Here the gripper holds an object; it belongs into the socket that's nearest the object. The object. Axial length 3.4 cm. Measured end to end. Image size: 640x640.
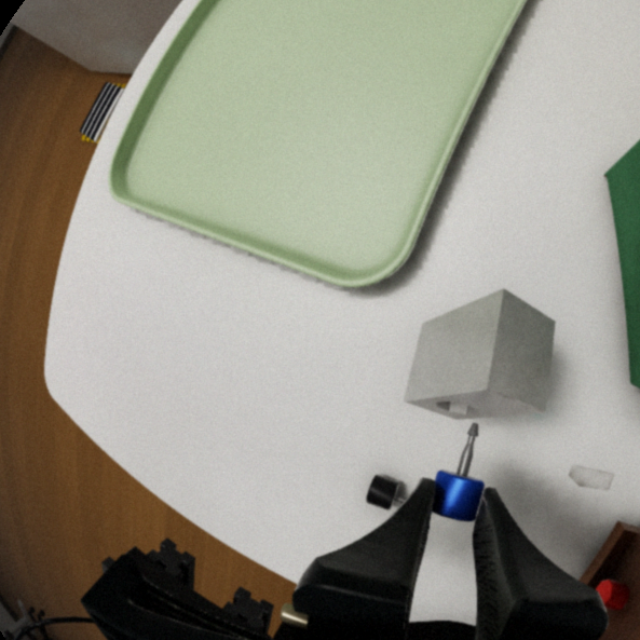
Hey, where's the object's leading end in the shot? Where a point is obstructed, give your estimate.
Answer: (475, 423)
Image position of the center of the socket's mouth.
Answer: (457, 408)
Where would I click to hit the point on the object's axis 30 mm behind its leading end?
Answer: (454, 503)
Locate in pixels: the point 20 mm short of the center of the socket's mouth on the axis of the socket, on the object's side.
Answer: (447, 460)
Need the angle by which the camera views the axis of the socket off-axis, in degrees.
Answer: 77.5°
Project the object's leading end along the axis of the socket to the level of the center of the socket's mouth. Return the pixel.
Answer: (478, 409)
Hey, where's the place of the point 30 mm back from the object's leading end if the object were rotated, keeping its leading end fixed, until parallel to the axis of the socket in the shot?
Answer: (460, 505)
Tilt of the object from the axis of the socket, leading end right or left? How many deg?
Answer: Right, 4.5°
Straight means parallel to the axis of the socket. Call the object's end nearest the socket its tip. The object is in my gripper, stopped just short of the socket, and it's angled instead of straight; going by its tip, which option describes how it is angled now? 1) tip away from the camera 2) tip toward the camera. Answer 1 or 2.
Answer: 2
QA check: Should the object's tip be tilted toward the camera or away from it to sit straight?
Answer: The tip should be tilted 6.2° away from the camera.
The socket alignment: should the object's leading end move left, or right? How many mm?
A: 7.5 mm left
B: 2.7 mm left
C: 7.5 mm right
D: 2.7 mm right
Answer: A
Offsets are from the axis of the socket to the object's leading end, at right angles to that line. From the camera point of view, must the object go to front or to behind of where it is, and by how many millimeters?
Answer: To behind, 3.8 mm
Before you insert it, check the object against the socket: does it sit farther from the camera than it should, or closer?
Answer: Closer
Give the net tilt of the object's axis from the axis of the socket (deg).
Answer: 7.7°
